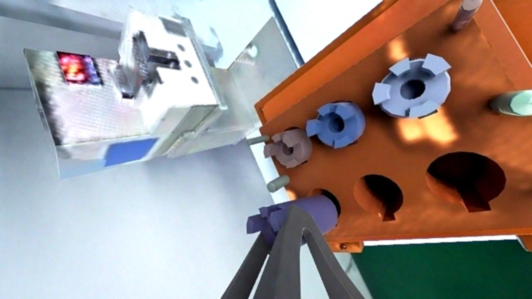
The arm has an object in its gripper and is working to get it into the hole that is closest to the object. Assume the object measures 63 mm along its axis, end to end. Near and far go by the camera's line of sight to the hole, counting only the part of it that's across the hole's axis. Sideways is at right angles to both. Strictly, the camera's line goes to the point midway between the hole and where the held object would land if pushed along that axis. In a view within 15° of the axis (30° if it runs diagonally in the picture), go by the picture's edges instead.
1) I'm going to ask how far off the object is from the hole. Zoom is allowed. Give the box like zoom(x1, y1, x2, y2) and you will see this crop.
zoom(180, 109, 370, 299)
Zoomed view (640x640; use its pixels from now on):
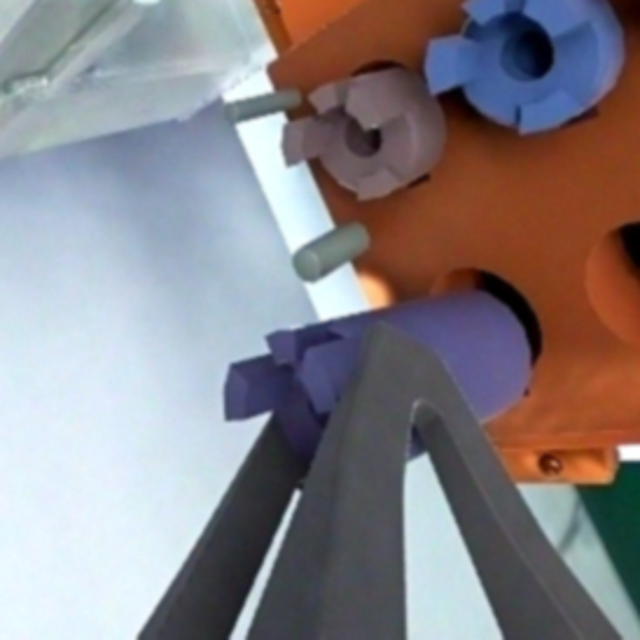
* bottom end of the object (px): (474, 348)
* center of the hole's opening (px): (484, 333)
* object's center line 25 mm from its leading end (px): (411, 371)
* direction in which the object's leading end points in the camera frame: [0.72, 0.04, 0.69]
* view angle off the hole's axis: 35°
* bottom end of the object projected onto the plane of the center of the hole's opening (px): (485, 335)
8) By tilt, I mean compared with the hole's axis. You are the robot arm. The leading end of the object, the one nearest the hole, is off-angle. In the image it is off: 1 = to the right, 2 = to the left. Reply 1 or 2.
1
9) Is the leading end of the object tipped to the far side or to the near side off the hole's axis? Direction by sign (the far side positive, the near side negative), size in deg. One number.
7
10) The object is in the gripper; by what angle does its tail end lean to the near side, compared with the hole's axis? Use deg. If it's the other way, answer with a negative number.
7
